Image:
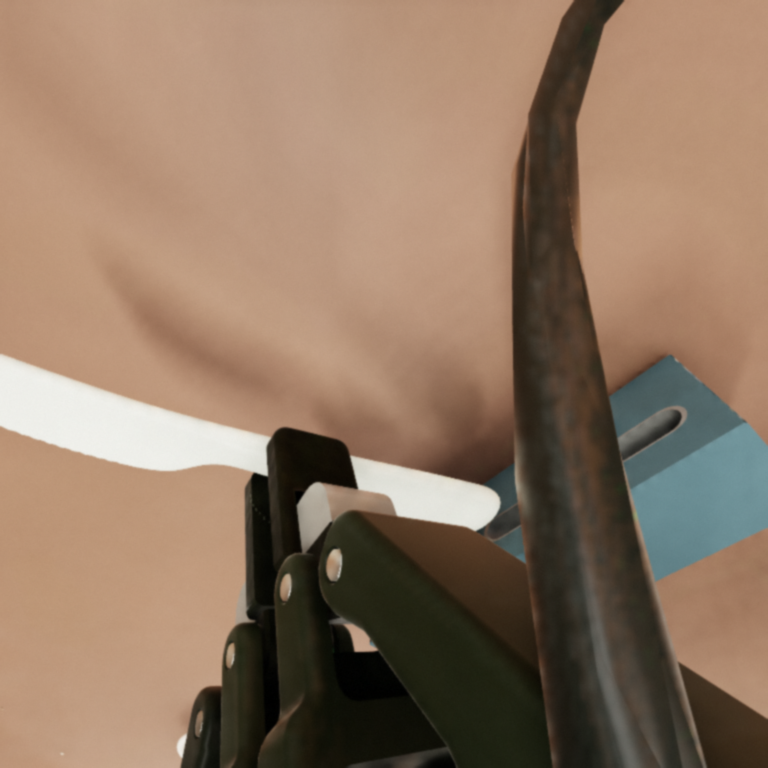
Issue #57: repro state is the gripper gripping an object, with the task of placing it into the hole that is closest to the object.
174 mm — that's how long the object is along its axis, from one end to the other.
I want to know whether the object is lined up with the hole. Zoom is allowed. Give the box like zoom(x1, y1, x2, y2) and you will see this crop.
zoom(350, 270, 670, 590)
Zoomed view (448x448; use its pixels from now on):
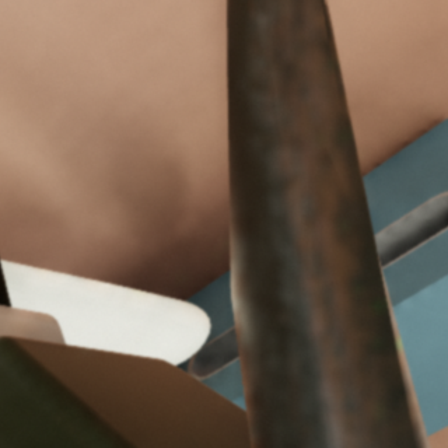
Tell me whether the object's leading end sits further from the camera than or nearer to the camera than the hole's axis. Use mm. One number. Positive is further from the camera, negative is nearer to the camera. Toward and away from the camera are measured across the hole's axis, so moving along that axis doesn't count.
0.7
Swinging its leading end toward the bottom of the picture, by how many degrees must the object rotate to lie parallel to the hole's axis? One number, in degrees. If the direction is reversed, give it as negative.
15.7
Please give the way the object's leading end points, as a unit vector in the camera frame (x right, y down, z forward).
[0.83, 0.33, 0.45]
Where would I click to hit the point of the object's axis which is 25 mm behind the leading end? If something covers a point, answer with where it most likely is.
[118, 324]
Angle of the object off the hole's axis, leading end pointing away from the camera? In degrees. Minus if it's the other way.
7.8
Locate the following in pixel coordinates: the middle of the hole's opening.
[230, 345]
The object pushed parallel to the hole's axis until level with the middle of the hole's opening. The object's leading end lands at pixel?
[216, 361]
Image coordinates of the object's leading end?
[195, 346]
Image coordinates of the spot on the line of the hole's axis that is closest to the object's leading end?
[209, 329]
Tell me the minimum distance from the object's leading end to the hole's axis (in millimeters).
5.5 mm
